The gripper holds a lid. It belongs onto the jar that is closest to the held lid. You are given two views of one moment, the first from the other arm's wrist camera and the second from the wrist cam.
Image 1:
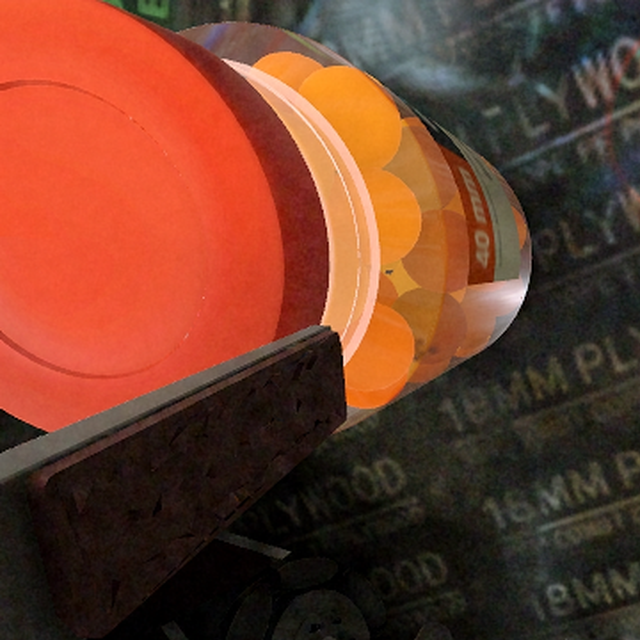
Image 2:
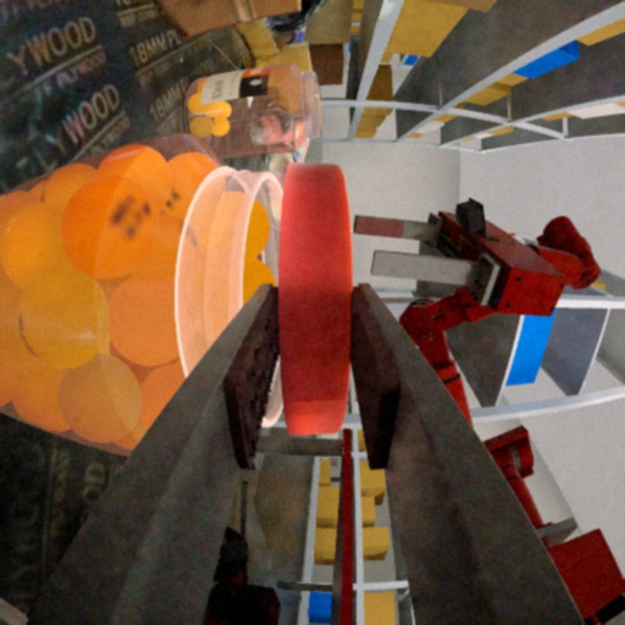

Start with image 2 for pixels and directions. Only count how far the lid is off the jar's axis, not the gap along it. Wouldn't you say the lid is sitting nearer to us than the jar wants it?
Yes
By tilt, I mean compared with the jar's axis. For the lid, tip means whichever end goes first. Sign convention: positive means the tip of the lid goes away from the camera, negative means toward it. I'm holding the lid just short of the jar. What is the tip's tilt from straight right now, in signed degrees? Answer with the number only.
-4
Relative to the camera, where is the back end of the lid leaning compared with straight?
Away from the camera
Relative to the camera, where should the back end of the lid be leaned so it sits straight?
Toward the camera
